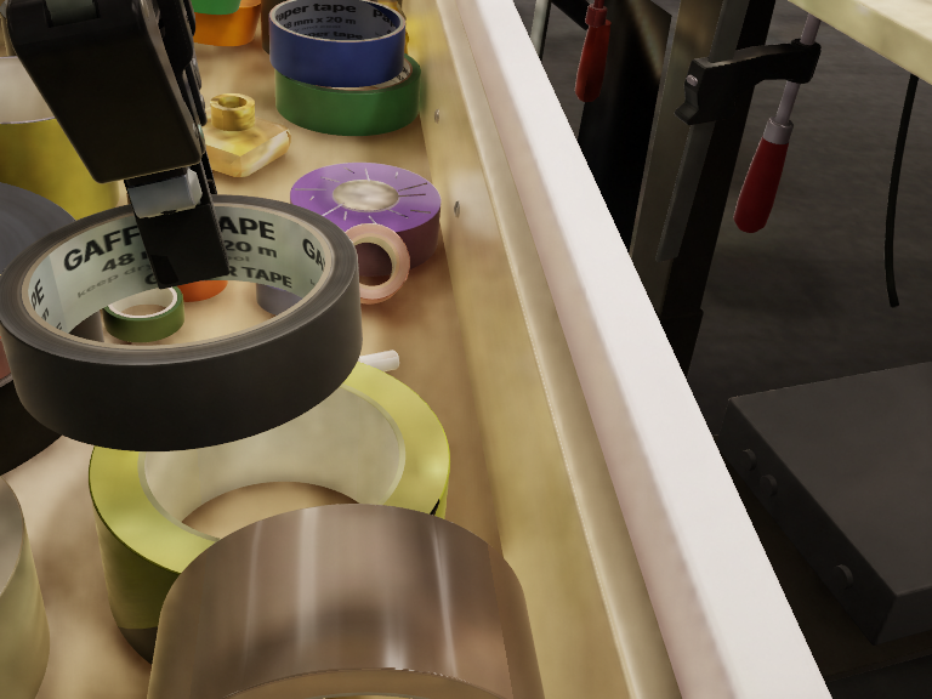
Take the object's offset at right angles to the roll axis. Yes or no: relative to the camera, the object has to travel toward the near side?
No

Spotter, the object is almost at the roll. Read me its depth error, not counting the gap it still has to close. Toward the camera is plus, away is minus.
+3 mm

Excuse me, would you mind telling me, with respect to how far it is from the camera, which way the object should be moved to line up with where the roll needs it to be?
Farther from the camera

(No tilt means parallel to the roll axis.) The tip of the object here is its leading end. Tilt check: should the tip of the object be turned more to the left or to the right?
left

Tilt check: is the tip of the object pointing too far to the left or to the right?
right

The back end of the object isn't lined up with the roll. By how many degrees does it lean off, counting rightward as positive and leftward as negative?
-3°

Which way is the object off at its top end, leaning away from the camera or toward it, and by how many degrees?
Away from the camera, 4°

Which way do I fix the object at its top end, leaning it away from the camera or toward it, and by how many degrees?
Toward the camera, 4°

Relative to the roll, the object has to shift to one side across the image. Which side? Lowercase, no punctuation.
right

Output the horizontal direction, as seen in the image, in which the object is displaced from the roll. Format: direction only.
left

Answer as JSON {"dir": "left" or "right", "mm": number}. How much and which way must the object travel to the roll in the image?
{"dir": "right", "mm": 21}
